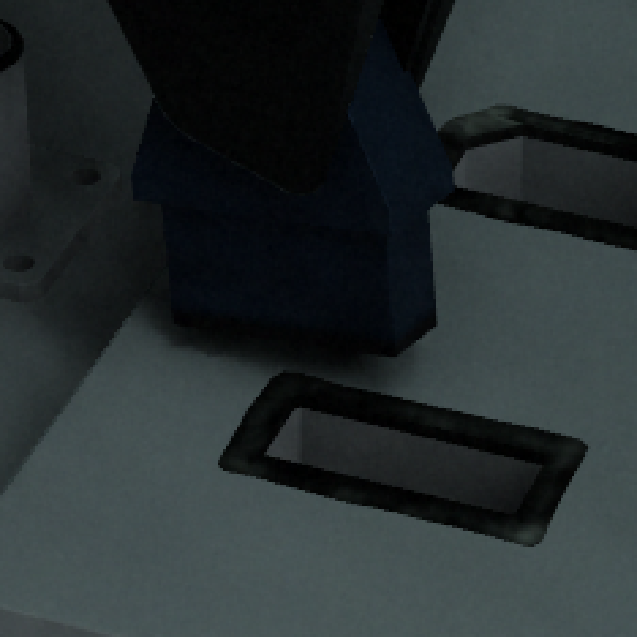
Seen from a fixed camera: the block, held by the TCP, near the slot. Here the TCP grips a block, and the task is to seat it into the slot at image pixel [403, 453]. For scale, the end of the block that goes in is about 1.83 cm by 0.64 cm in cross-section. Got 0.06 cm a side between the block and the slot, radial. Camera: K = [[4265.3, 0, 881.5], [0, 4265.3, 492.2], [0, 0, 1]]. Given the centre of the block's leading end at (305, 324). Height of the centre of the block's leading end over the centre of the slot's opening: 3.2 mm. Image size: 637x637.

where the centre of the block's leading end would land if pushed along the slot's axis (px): (305, 360)
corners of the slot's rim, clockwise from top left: (295, 393), (550, 454), (515, 516), (255, 453)

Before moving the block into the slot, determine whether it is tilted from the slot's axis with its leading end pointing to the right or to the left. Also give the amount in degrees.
right, 4.3°

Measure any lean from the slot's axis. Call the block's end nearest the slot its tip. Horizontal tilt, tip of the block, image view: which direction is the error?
Right
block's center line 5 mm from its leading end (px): (299, 260)

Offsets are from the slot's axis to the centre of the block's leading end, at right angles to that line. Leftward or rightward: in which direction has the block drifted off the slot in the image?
Leftward

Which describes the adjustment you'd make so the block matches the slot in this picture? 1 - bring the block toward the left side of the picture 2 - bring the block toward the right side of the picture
2

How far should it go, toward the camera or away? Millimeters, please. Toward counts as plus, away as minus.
+11 mm

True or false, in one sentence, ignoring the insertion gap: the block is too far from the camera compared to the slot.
True, it is too far from the camera.

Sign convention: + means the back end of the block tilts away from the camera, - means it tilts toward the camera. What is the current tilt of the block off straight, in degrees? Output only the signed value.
+14.4

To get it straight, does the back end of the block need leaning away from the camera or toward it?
Toward the camera

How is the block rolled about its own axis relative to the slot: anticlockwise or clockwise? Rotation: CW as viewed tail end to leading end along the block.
clockwise

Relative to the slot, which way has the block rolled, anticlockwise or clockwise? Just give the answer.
clockwise
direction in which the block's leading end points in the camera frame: [0.02, 0.91, 0.42]
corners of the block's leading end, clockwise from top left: (172, 324), (218, 292), (437, 324), (395, 357)
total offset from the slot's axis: 13 mm
